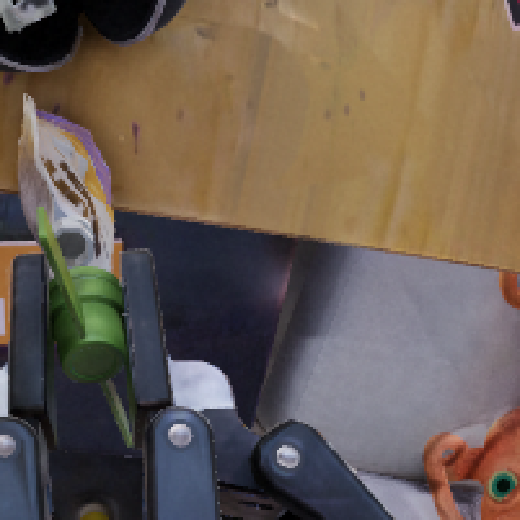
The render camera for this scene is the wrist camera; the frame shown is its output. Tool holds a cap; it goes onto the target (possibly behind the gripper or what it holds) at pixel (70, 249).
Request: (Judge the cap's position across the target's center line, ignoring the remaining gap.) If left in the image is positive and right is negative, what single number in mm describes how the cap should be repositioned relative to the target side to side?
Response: +1.3 mm

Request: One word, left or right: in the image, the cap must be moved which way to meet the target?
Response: left

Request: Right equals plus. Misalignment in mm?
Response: 1.3 mm

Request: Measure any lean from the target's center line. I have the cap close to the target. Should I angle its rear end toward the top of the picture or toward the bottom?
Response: Top

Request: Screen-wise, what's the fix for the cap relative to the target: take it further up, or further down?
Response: Take it further up on the screen.

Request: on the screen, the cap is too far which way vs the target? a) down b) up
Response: a

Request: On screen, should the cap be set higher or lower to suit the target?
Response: higher
